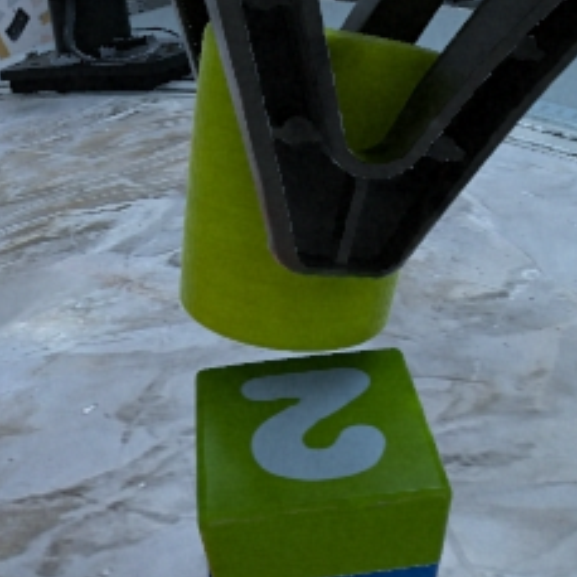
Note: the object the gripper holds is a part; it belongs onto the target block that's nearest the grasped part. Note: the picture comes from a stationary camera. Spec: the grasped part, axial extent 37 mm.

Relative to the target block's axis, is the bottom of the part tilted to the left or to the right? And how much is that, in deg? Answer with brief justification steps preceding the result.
Bottom at (284, 304)
30 mm back along its center line: (320, 89)
If it were straight, that would be at (270, 92)
The difference has a component of 51.0 px to the right
At about 8.8 px/mm, that's 51.0 / 8.8 = 5.8 mm
Its top leans asin(5.8 / 30) = 11° that way, so its bottom points to the left
So: left, 11°
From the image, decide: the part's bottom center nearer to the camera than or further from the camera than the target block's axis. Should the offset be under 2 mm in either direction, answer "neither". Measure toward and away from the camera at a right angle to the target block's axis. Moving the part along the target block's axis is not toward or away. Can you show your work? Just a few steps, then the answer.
Bottom at (284, 304), target block at (311, 420)
Gap along the axis ≈ 5.4 mm
Pushed straight on, it lands at (286, 336)
Its miss has a component of 85.1 px further from the camera
Scale that way ≈ 4.63 px/mm
Offset = 85.1 / 4.63 = 18.4 mm
So: further
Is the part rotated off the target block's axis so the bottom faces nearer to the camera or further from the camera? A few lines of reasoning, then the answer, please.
If it were straight, the part would be seen about 58° from end-on
It's seen about 65° from end-on
Its top leans 65 - 58 = 7° further from the camera, so its bottom points nearer to the camera
So: nearer
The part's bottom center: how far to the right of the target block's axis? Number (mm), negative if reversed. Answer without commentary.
-2.6
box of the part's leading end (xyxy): [178, 265, 387, 356]
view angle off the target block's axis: 48°
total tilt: 13°
